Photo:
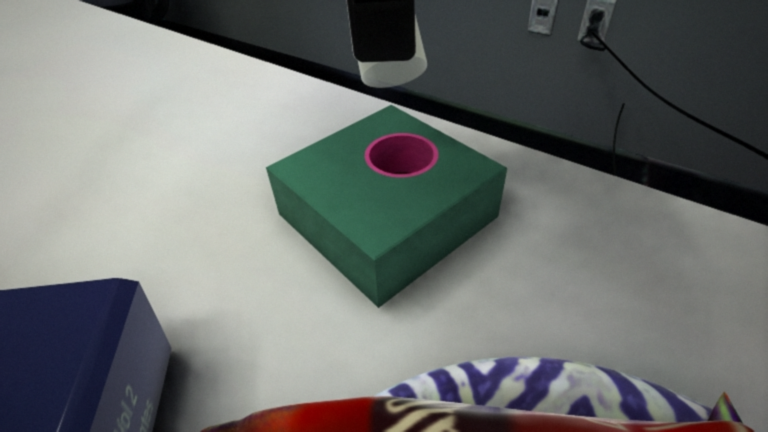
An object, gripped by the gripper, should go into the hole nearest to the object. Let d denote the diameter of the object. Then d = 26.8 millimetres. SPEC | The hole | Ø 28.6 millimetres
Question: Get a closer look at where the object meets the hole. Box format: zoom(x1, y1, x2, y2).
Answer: zoom(280, 0, 470, 190)
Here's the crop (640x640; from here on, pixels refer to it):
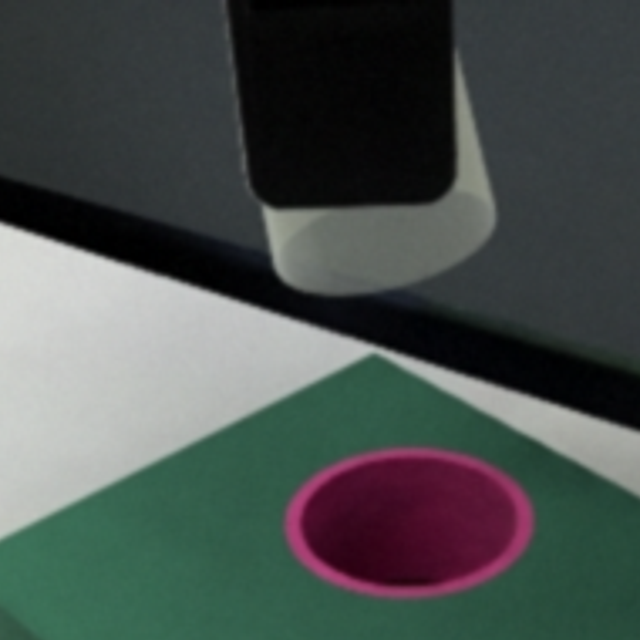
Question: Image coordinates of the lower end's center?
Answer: (384, 239)
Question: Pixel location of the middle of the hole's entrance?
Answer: (408, 518)
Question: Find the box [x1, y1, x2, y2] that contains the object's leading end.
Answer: [275, 188, 496, 295]
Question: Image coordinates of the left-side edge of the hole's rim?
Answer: (300, 521)
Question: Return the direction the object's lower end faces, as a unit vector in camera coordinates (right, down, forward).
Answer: [0.22, 0.73, 0.65]
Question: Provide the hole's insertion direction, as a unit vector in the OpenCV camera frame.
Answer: [0.04, 0.72, 0.70]
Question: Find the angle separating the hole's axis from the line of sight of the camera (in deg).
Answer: 53.7 deg
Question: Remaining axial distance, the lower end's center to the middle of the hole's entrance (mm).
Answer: 36.0 mm
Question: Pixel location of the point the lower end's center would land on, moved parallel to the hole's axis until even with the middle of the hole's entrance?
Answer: (391, 490)
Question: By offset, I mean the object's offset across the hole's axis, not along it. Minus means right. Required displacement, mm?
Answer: -2.3 mm
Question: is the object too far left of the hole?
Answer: yes
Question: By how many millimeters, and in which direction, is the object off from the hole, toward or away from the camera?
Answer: 6.4 mm away from the camera
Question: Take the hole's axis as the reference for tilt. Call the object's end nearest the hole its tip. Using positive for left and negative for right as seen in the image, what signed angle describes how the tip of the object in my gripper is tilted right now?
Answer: -10.5°
